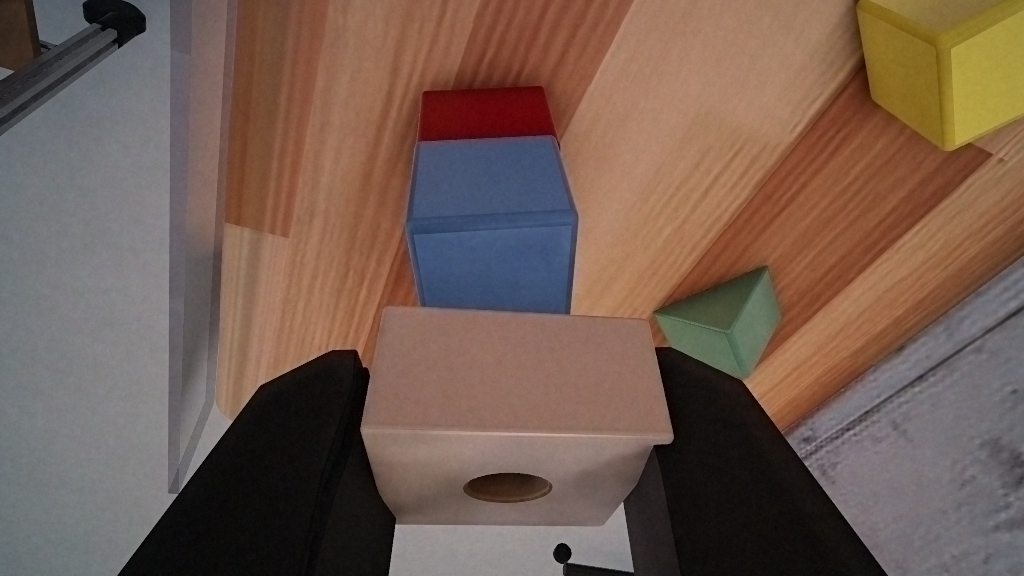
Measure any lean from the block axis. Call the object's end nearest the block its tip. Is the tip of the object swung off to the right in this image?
Yes.

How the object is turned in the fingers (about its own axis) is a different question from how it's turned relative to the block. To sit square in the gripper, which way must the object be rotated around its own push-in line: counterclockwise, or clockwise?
It must be rotated counterclockwise, by 8 degrees.

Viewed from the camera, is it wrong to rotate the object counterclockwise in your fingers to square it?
No

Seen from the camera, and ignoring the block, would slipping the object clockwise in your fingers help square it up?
No

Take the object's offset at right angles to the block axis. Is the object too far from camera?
No

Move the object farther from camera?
Yes

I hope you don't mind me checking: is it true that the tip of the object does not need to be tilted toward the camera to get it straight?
Yes

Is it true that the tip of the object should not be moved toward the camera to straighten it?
Yes

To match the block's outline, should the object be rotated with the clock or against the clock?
against

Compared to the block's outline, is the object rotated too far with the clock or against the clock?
with

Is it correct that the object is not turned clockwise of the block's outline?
No
